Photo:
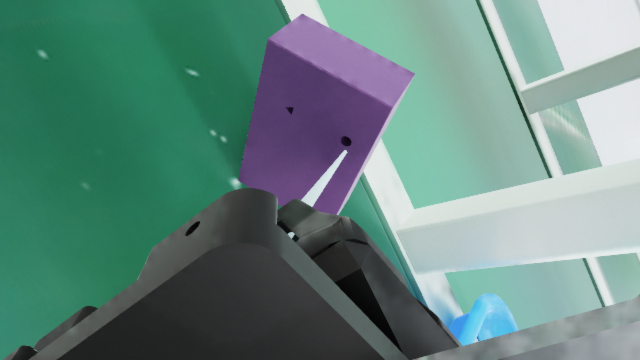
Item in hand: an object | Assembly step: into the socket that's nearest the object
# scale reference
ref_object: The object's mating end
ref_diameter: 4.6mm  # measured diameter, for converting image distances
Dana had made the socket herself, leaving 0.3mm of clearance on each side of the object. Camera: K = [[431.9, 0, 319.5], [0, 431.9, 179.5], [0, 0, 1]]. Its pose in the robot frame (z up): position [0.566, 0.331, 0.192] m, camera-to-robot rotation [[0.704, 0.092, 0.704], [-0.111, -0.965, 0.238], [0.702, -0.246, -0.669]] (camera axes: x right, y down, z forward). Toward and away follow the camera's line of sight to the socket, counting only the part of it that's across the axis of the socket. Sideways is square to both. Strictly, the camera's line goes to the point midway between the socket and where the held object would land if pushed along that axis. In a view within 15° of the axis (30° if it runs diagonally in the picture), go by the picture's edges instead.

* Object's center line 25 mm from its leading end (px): (312, 196)
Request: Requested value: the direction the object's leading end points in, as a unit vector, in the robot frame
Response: [0.63, 0.74, 0.26]
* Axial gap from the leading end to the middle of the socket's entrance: 10.3 mm
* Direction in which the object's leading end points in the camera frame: [0.54, -0.72, 0.45]
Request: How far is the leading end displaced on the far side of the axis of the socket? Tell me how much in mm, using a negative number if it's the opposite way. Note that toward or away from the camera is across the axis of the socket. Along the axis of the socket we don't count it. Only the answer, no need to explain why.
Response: -4.6
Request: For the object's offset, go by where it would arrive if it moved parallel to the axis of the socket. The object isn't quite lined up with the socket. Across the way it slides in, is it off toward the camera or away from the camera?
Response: toward
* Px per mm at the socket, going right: 2.3
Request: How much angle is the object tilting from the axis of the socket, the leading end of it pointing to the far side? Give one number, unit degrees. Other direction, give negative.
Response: -16
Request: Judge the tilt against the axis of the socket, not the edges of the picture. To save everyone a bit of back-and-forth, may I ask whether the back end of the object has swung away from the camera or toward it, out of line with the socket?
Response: Away
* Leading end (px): (345, 151)
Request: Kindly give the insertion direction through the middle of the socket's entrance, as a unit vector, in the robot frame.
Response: [0.72, 0.69, 0.00]
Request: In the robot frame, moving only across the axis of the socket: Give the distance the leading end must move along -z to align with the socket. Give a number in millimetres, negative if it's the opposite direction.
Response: 5.2
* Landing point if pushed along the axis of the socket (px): (355, 137)
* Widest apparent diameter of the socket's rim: 12 px
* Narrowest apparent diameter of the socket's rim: 9 px
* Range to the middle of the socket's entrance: 18.8 cm
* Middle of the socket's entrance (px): (345, 141)
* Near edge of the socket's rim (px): (348, 137)
